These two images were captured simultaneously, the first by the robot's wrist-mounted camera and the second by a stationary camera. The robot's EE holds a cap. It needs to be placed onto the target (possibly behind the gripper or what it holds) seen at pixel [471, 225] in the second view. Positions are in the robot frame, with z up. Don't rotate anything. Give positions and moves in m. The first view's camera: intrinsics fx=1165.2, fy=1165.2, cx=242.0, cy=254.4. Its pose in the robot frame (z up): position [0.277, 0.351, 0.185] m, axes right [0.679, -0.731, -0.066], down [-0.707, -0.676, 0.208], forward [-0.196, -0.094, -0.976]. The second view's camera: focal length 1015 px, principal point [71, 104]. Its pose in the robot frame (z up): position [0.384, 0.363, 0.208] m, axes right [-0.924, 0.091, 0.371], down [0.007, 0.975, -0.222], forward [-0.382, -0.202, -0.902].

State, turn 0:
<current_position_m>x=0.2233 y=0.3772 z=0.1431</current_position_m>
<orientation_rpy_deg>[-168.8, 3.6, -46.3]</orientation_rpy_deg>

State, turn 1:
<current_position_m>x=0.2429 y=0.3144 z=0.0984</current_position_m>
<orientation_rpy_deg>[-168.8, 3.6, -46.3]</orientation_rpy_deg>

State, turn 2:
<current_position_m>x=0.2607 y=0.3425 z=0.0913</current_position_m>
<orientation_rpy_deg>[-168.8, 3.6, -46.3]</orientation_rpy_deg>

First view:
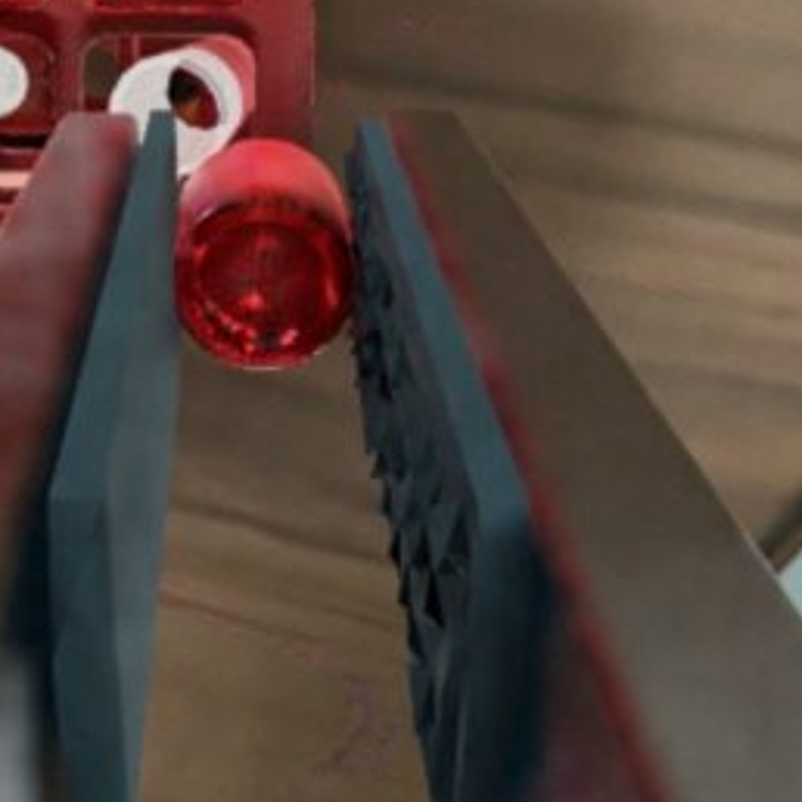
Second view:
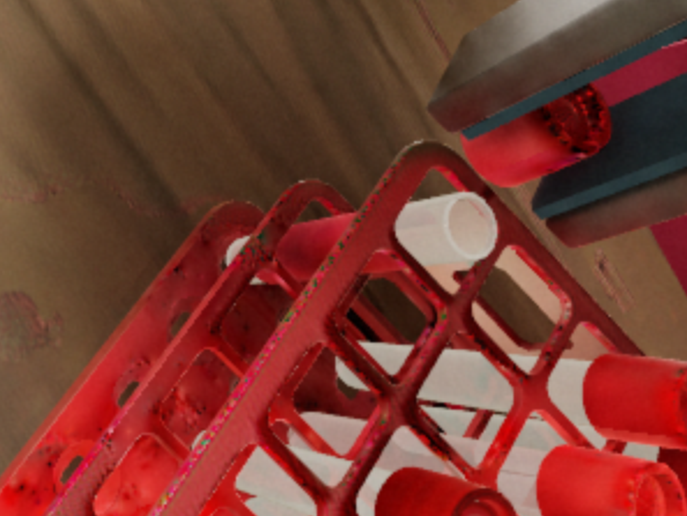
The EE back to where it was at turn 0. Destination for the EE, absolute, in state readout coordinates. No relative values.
x=0.2233 y=0.3772 z=0.1431
